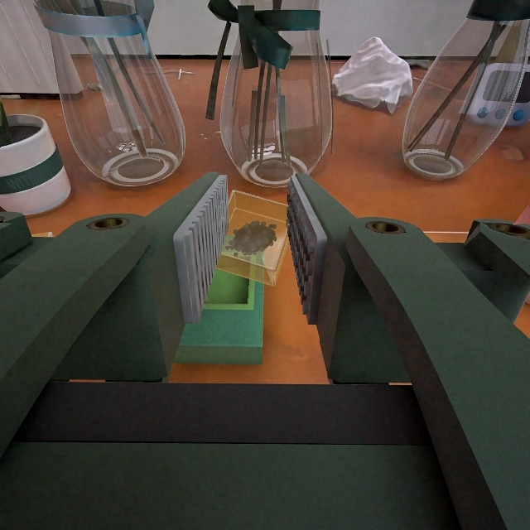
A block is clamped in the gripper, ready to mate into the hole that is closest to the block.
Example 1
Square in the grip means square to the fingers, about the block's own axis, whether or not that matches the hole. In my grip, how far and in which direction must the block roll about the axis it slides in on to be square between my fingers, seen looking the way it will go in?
17° counterclockwise

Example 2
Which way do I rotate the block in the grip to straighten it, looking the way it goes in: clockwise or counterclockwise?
counterclockwise

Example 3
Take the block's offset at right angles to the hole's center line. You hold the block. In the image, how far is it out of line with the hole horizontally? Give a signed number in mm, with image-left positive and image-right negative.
-17.3 mm

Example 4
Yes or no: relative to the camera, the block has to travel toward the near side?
No

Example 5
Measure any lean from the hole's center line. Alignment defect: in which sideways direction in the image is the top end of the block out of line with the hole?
Left

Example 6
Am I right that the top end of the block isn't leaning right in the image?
Yes

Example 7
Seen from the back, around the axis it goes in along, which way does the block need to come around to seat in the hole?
Counterclockwise

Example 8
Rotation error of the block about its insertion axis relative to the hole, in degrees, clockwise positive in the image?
+17

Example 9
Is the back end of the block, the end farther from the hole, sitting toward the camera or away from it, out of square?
Toward the camera
